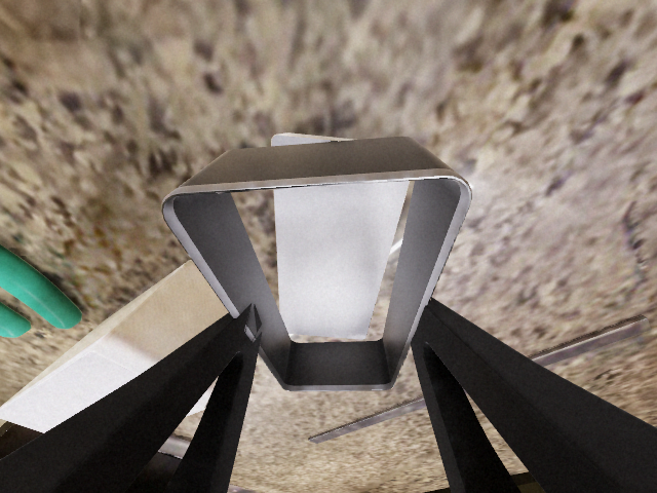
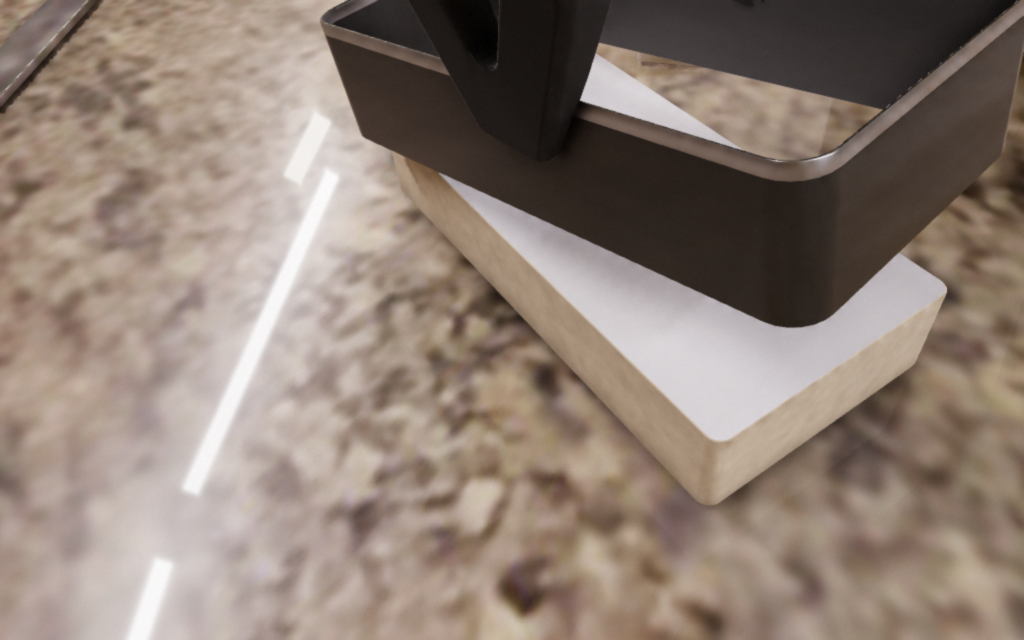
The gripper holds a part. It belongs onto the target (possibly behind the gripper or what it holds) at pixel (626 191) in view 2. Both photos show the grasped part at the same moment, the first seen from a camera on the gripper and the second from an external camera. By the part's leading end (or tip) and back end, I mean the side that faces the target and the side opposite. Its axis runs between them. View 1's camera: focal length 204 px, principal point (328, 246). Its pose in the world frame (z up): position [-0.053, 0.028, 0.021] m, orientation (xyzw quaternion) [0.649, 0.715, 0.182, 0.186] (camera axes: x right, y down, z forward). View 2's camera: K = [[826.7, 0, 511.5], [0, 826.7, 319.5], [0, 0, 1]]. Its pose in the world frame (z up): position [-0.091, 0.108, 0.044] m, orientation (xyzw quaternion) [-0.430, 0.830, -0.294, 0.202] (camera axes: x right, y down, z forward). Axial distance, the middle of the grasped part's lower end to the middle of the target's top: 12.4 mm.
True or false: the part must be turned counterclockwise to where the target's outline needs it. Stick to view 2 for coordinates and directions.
False
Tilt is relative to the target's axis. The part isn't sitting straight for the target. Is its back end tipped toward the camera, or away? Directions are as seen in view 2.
Away
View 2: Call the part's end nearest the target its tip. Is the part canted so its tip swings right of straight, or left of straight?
Right
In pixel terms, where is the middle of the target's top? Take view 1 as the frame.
(331, 265)
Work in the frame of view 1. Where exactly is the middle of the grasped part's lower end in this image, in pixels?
(330, 283)
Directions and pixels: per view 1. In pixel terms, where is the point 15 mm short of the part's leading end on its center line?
(330, 317)
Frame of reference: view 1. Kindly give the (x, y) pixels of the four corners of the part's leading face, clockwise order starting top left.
(210, 150), (427, 133), (382, 341), (291, 343)
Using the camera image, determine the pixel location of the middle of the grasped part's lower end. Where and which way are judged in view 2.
(629, 135)
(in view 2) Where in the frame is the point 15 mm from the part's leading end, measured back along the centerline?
(618, 53)
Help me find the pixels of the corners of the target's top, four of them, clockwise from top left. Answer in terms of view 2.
(378, 117), (572, 34), (958, 289), (716, 452)
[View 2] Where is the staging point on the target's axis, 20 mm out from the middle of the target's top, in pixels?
(628, 97)
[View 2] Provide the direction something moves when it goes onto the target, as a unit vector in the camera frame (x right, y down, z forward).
[0.08, 0.66, 0.75]
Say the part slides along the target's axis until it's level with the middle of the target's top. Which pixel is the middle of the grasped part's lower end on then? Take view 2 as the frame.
(627, 191)
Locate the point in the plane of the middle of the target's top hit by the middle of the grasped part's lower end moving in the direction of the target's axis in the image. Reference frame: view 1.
(331, 265)
